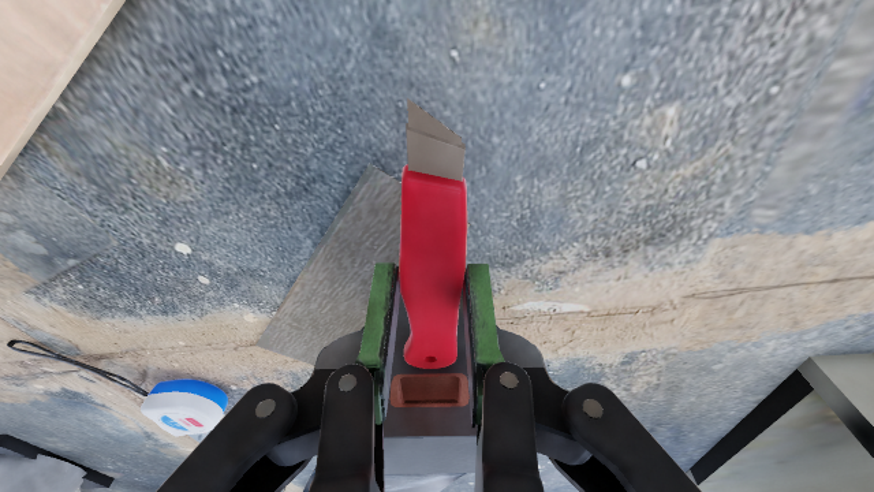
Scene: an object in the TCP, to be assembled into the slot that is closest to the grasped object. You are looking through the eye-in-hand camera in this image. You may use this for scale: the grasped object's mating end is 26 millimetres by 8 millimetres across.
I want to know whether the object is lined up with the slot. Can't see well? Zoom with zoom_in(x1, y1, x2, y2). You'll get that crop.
zoom_in(320, 220, 550, 450)
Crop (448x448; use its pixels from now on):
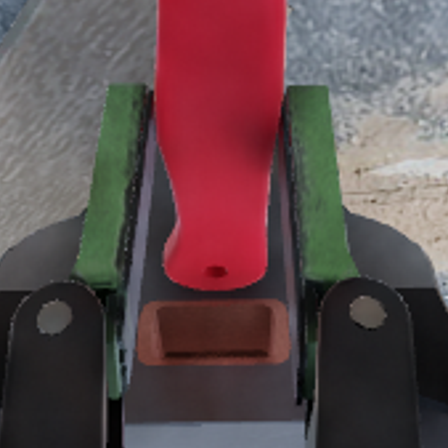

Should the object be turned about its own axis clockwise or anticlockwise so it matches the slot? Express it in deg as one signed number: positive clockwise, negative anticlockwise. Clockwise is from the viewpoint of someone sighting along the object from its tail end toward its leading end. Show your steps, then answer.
Across its leading end, its midline runs from (192, 278) to (237, 278)
Matched to the slot, that would run from (192, 278) to (237, 278)
So it's rolled about 0°
So: 0

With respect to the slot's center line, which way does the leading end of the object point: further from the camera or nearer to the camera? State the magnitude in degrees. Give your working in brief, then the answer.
Leading end at (214, 278)
50 mm back along its center line: (214, 184)
If it were straight, that would be at (209, 153)
The difference has a component of 29.2 px nearer to the camera
At about 3.69 px/mm, that's 29.2 / 3.69 = 7.9 mm
Its tail end leans asin(7.9 / 50) = 9° that way, so its leading end points further from the camera
So: 9° further

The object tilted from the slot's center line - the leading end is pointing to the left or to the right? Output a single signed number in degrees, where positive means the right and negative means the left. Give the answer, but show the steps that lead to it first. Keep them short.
Leading end at (214, 278)
50 mm back along its center line: (214, 184)
If it were straight, that would be at (209, 153)
The difference has a component of 3.7 px to the right
At about 4.69 px/mm, that's 3.7 / 4.69 = 0.8 mm
Its tail end leans asin(0.8 / 50) = 1° that way, so its leading end points to the left
So: -1

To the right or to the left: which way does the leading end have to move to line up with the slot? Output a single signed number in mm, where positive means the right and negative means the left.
-0.9

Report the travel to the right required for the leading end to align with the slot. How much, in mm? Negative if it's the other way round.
-0.9

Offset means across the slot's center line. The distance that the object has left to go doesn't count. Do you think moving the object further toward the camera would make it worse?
No

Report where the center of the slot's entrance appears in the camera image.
(213, 331)

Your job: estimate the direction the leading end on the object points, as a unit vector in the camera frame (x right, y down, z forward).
[-0.01, 0.65, 0.76]

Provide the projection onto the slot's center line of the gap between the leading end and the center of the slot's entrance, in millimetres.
2.9

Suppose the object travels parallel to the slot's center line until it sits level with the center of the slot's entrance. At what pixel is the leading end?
(215, 284)
